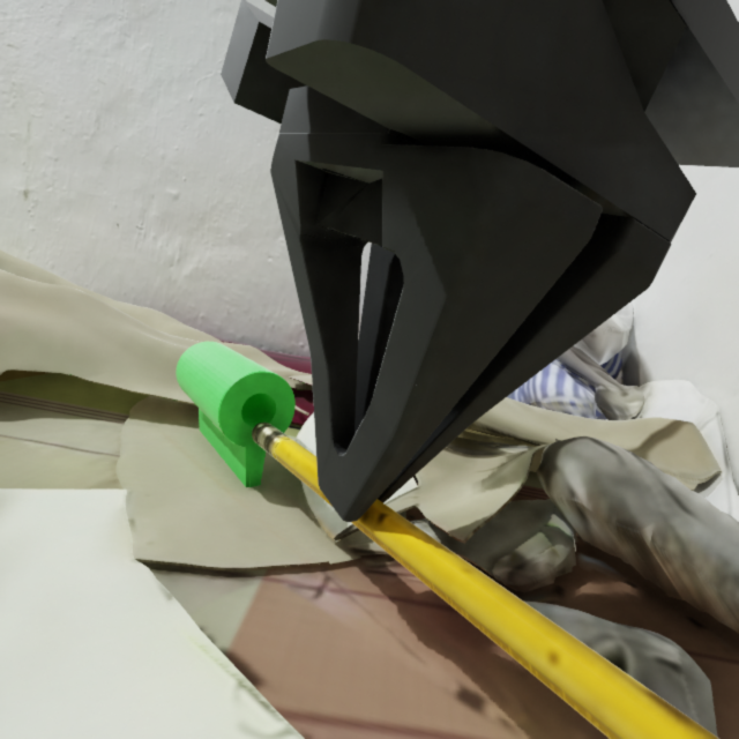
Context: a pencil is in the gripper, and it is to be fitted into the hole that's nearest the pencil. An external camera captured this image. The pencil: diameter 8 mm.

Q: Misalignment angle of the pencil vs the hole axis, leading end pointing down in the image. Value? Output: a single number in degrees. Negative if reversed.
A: +2

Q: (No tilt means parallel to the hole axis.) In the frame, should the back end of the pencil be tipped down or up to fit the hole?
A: down

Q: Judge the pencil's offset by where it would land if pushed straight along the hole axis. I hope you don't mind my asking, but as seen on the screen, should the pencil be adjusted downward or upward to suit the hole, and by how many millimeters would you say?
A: Upward, 7.0 mm

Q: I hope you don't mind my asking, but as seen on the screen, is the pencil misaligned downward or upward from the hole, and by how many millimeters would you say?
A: Downward, 7.0 mm
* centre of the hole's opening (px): [259, 410]
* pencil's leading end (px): [261, 432]
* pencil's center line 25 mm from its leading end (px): [294, 456]
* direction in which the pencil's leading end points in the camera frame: [-0.59, -0.18, 0.79]
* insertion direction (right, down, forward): [-0.57, -0.21, 0.79]
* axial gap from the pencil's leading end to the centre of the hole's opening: 2.7 mm
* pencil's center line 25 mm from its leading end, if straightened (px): [292, 459]
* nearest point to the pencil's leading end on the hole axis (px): [262, 412]
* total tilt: 2°
